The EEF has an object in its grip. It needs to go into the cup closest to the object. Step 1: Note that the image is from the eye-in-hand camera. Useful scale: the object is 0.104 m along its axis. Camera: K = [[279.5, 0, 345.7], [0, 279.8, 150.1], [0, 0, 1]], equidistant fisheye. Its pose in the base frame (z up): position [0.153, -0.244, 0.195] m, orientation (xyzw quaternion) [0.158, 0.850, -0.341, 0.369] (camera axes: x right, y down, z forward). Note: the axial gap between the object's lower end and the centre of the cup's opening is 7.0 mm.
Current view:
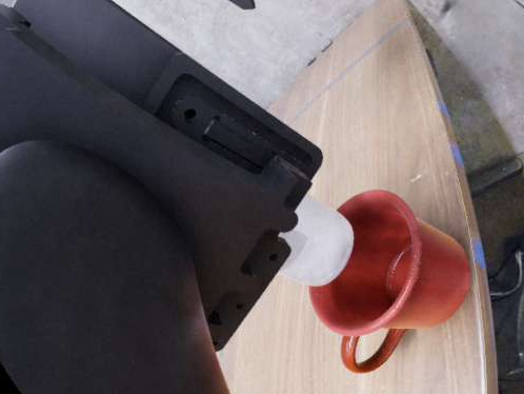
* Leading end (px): (332, 254)
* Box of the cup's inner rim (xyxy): [310, 194, 410, 329]
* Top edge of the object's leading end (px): (346, 224)
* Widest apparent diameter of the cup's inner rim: 140 px
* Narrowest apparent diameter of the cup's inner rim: 95 px
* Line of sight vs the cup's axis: 49.3°
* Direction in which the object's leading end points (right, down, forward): [0.75, 0.55, 0.37]
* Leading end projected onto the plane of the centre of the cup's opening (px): (341, 257)
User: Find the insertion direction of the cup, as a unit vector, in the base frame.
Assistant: [0.00, 0.00, -1.00]
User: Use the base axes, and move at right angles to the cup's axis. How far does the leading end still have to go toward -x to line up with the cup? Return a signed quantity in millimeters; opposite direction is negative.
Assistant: +10.7
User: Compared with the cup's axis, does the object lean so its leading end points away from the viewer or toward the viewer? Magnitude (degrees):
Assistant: 5.8° toward
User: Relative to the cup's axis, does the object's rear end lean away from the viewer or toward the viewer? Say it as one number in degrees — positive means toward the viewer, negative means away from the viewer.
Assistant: -5.8
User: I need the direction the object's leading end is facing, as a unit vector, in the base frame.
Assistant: [-0.03, 0.15, -0.99]
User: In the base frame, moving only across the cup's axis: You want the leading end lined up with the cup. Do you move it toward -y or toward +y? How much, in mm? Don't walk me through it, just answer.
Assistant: 4.8 mm +y
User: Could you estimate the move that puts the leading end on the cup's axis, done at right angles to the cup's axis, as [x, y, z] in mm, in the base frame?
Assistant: [-10.7, 4.8, 0.0]
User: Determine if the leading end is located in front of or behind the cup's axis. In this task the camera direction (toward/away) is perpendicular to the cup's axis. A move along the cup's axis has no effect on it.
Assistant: Behind
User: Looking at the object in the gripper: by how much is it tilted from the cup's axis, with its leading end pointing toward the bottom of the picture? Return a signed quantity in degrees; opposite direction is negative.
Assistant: +6.5
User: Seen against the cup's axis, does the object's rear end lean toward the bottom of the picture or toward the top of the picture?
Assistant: Up
